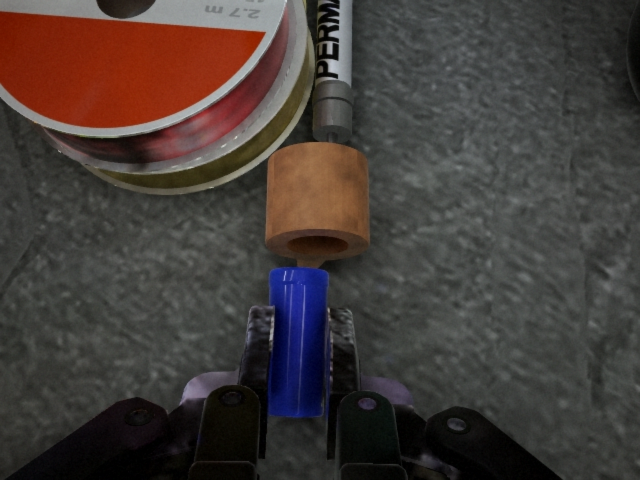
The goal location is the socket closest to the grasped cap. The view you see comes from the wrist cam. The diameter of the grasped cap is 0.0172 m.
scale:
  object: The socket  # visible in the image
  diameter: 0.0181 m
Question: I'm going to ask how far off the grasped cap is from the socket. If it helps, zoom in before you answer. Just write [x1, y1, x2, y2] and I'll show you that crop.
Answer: [120, 150, 440, 470]
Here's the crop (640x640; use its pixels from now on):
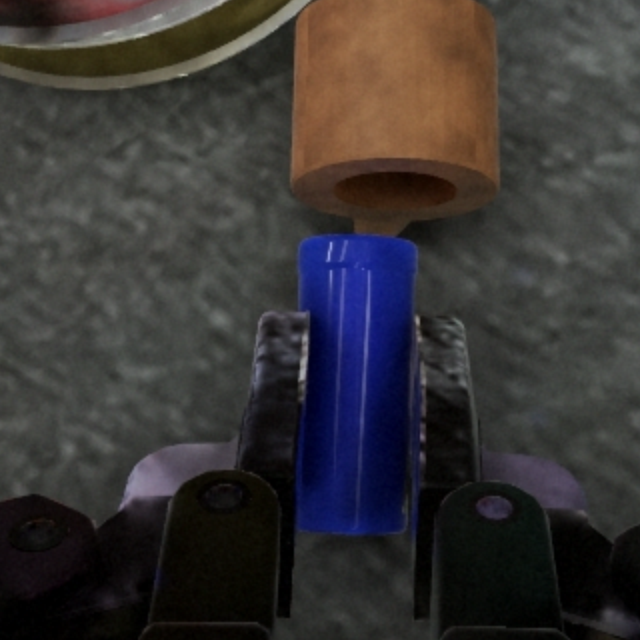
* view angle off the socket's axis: 72 deg
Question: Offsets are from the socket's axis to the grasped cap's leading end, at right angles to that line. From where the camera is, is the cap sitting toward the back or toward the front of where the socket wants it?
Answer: back
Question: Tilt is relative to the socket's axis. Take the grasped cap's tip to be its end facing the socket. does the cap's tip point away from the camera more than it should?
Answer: no
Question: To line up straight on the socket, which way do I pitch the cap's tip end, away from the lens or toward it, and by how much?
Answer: Away from the lens, 7°
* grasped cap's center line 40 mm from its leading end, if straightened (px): [354, 528]
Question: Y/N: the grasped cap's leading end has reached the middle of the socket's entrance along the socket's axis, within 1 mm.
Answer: no
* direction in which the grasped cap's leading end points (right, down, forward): [0.02, -0.98, 0.20]
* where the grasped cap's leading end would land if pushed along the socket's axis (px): [358, 195]
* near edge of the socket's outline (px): [396, 171]
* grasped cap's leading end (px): [358, 242]
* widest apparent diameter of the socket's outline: 125 px
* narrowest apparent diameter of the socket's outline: 39 px
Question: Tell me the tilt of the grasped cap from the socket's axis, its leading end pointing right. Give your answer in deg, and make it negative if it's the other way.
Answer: +1
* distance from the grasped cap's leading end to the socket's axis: 5.6 mm
